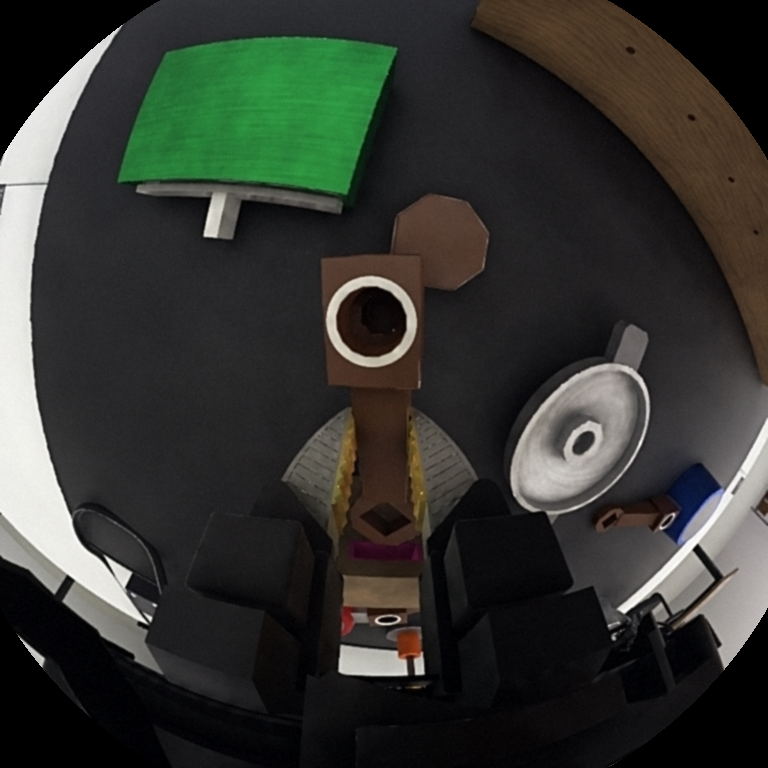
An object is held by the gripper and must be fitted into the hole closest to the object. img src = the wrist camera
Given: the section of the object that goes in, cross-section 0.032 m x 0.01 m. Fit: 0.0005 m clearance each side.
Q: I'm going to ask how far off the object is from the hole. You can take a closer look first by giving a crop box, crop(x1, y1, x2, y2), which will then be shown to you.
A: crop(260, 300, 600, 640)
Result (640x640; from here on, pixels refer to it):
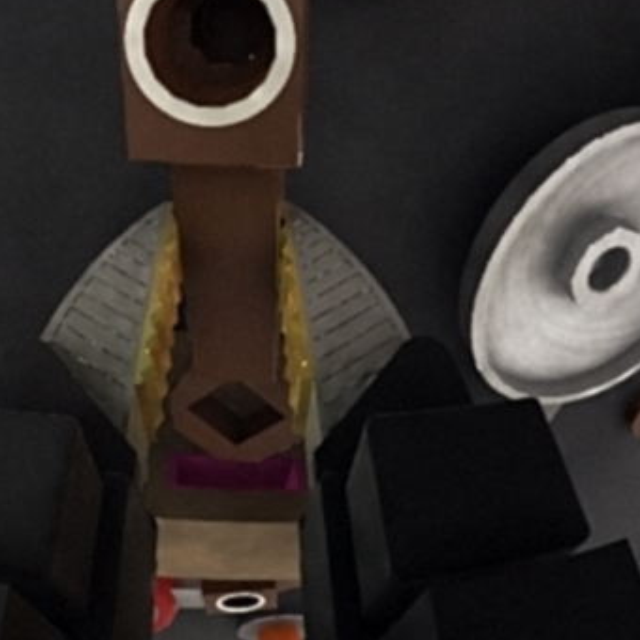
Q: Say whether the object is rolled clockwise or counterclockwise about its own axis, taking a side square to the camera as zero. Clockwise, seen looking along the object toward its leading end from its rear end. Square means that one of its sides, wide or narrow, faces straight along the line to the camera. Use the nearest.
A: clockwise
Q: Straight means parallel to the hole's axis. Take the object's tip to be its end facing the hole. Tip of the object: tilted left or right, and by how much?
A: Right by 7°
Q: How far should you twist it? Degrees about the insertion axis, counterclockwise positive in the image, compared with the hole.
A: +11
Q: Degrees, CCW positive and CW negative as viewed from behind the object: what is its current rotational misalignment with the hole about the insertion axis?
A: -11°
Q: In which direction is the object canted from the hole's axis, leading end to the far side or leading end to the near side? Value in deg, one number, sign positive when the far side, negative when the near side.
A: -1
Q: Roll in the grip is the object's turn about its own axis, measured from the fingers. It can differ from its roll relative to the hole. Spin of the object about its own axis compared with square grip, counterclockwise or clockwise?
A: clockwise
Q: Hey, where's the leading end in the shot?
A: [239, 447]
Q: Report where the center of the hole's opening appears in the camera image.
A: [237, 472]
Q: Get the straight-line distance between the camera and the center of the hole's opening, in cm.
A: 16.6 cm
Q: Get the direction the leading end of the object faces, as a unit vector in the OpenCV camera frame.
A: [0.01, 0.94, 0.34]
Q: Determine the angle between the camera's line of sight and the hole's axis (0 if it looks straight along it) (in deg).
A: 37°
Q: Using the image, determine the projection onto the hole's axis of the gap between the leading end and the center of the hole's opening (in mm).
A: 12 mm
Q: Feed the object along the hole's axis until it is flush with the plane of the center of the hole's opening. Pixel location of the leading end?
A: [234, 473]
